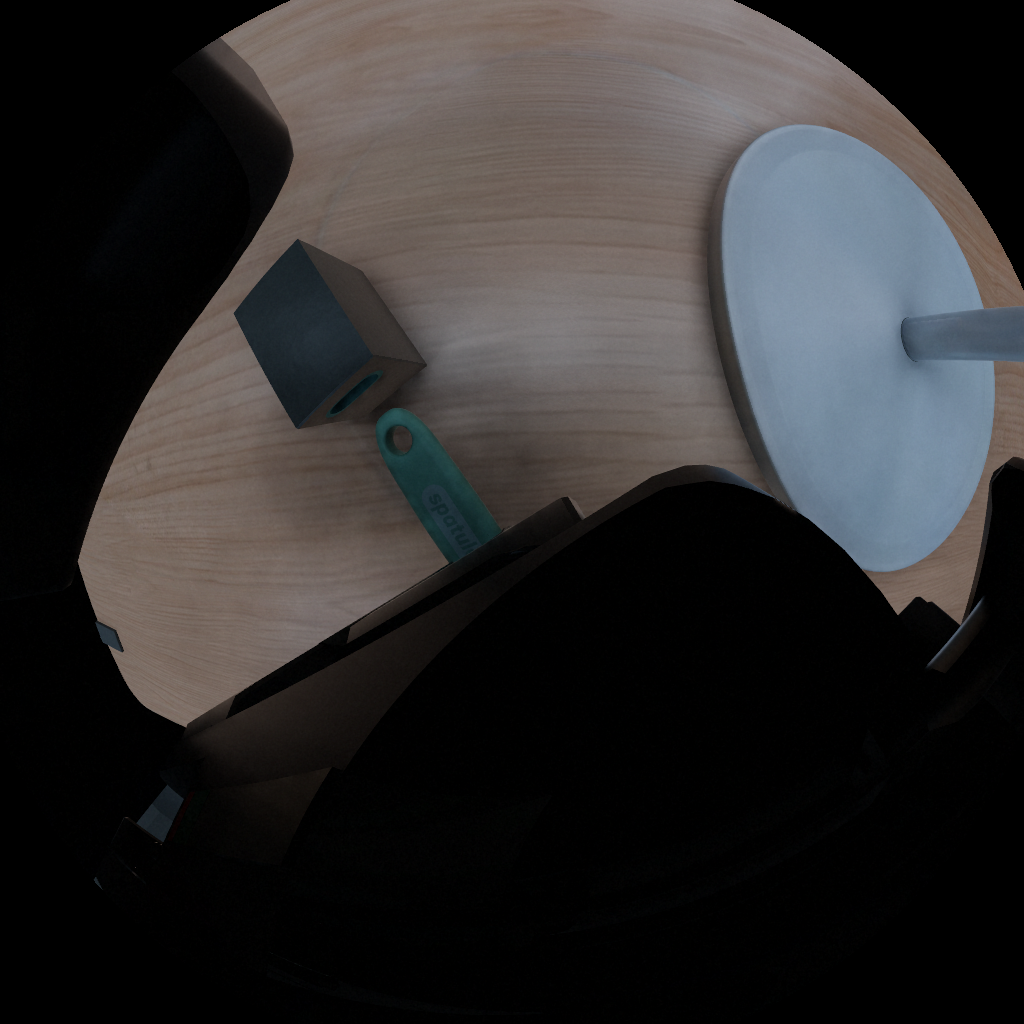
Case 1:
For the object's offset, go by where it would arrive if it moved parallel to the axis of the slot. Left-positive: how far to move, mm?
4 mm

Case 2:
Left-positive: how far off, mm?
-4 mm

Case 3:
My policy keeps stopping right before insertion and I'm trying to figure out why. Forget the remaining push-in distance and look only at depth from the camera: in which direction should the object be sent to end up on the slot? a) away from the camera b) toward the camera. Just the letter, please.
a

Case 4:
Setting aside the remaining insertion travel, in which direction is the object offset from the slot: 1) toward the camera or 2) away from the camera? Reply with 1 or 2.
1

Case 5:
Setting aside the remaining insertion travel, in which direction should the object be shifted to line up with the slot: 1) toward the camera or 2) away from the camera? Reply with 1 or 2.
2
